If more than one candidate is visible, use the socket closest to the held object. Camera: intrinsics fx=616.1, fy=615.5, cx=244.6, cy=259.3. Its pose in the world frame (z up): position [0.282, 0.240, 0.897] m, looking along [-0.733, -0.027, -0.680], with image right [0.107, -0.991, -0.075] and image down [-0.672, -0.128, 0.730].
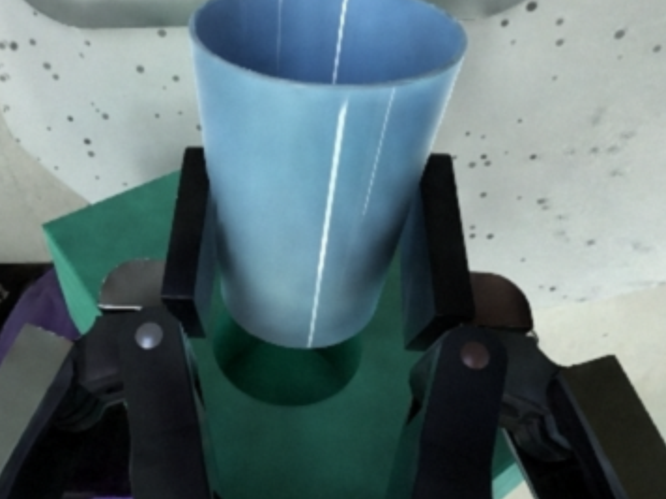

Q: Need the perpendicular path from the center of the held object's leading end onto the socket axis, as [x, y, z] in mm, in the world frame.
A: [-0.1, 1.1, -7.4]
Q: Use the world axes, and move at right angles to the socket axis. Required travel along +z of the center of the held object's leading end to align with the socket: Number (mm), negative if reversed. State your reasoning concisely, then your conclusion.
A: Move right ≈ -1.6 mm, along [0.09, -0.99, 0.07]
Move to the far side ≈ 7.4 mm, along [0.01, -0.07, -1.00]
z: -1.6 × 0.07 + 7.4 × -1.0 = -7.5 mm
Final answer: -7.5
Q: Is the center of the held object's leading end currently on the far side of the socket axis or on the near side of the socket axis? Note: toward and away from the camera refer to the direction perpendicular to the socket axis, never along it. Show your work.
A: Leading end at (298, 291), socket at (287, 339)
Gap along the axis ≈ 31.0 mm
Pushed straight in, it lands at (290, 361)
Its miss has a component of 21.1 px to the near side
Scale that way ≈ 2.87 px/mm
Offset = 21.1 / 2.87 = 7.4 mm
Final answer: near side
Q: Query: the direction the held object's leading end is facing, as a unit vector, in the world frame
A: [-0.99, -0.10, 0.09]
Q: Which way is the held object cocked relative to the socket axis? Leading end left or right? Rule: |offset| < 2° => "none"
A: none
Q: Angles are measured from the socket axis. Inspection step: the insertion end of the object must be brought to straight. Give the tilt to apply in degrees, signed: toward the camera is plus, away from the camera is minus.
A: -5°
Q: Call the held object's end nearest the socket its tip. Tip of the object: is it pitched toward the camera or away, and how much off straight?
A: Toward, 5°
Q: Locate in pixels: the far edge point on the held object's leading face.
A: (304, 242)
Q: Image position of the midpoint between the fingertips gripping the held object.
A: (310, 170)
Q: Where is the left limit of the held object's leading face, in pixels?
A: (222, 282)
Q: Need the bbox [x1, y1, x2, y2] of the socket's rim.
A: [212, 283, 362, 406]
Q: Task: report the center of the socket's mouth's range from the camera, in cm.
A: 18.2 cm
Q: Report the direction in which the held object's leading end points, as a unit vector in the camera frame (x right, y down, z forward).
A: [-0.01, 0.75, 0.67]
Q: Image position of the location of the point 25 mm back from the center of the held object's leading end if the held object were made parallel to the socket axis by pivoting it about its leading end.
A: (307, 217)
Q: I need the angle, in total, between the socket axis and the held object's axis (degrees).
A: 5
